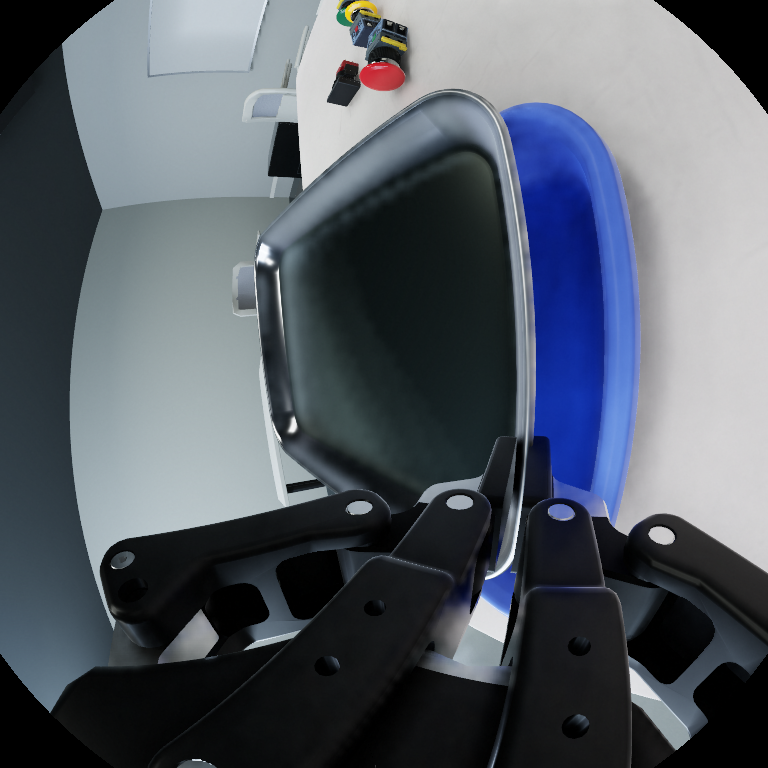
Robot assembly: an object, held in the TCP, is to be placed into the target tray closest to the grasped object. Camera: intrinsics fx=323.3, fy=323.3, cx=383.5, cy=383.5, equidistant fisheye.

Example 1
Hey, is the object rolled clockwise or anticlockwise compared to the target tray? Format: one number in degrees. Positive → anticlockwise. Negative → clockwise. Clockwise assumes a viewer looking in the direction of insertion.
-1
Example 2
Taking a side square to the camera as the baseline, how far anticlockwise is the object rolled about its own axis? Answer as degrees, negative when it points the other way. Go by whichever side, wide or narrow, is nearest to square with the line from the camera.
-4
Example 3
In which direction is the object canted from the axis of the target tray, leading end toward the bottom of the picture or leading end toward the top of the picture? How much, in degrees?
4 degrees up
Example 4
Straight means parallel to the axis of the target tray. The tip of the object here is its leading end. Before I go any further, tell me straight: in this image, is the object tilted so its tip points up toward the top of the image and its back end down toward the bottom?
Yes
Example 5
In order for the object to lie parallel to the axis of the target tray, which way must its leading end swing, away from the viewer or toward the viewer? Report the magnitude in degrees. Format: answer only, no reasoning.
11 degrees toward
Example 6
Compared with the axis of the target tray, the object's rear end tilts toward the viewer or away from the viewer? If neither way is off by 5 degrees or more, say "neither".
Toward
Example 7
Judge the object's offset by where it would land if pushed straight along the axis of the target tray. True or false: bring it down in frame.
True
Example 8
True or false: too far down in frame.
False
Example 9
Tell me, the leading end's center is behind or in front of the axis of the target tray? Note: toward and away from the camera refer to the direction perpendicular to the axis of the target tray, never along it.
In front
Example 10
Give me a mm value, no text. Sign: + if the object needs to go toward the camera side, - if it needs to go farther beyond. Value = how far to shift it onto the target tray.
-4.7
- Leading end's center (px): (350, 341)
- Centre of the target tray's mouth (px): (392, 367)
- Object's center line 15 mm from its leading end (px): (326, 344)
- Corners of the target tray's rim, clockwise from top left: (325, 255), (562, 85), (546, 643), (337, 458)
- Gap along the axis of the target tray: 27.5 mm
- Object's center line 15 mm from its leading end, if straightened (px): (324, 342)
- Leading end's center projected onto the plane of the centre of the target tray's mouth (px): (393, 339)
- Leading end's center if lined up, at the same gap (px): (349, 370)
